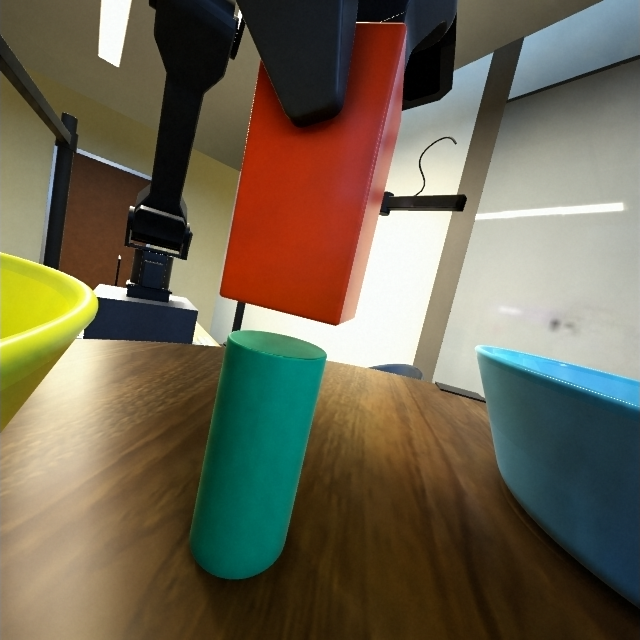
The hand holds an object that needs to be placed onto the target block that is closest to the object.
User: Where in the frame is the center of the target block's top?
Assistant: (279, 342)
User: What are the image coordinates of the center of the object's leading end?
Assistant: (295, 309)
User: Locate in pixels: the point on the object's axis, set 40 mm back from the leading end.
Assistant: (329, 158)
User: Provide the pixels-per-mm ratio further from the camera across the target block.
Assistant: 0.8
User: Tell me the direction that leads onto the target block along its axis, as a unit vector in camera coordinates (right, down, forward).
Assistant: [-0.23, 0.97, 0.11]
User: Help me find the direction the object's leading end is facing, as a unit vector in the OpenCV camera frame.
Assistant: [-0.22, 0.97, 0.11]
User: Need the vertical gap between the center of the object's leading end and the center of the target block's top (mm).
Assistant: 10.4 mm
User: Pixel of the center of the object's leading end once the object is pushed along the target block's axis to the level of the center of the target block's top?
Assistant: (287, 345)
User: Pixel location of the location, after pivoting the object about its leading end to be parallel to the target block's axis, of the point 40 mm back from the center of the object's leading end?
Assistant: (329, 158)
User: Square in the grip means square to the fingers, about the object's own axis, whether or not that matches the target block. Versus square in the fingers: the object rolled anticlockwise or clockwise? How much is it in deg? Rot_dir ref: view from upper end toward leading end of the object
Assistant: Anticlockwise, 9.7°
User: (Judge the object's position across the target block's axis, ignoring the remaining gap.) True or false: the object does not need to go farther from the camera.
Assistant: False
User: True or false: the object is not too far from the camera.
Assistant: True
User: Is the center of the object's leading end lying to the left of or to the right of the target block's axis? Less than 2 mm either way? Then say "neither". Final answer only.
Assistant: Right
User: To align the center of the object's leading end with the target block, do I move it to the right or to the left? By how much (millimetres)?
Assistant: Left, 2.4 mm
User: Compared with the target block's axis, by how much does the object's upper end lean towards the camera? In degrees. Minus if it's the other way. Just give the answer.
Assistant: 0.4
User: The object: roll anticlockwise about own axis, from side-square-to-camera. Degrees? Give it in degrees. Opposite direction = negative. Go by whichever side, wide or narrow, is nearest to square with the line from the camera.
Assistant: -17.2
